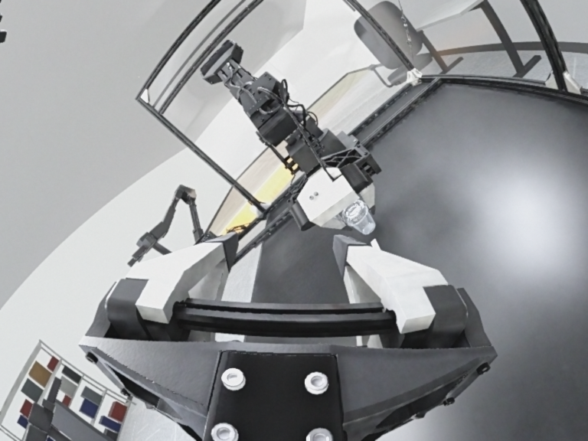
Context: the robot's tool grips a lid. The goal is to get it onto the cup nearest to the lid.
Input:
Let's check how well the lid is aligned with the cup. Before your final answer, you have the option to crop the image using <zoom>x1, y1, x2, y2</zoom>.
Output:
<zoom>310, 180, 410, 280</zoom>
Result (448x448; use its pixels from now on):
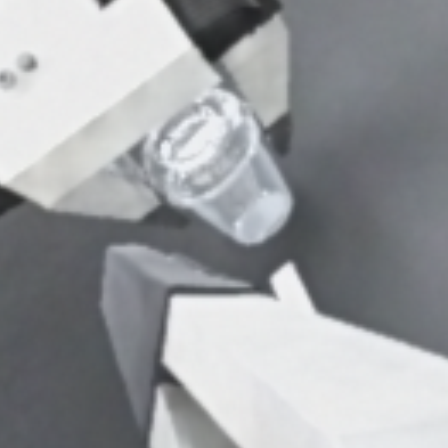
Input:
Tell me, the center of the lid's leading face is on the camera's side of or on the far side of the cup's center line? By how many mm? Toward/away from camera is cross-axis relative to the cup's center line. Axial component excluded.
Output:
Unclear from this view: somewhere between 0 mm and 12 mm to the far side. I'd look again from closer, or from another side.
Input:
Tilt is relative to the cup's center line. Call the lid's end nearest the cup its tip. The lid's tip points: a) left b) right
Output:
a
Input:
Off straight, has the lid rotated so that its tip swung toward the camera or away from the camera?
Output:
Away from the camera
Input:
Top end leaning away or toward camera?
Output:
toward
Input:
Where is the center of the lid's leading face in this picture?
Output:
[199, 145]
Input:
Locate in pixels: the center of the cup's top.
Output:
[210, 158]
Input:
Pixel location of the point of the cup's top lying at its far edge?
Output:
[191, 138]
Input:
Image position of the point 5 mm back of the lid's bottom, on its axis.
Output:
[193, 137]
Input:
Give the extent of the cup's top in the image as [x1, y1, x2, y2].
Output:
[165, 114, 257, 204]
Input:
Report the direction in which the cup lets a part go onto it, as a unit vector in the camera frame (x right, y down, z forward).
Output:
[0.70, 0.62, 0.34]
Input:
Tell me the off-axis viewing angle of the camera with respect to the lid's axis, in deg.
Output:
55 degrees
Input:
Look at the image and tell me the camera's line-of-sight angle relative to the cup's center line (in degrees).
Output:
60 degrees
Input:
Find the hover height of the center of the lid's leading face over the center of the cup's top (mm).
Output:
4 mm
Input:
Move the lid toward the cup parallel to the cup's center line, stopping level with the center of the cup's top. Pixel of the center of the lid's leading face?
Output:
[207, 153]
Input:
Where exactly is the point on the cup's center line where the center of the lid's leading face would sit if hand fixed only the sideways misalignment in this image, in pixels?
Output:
[203, 151]
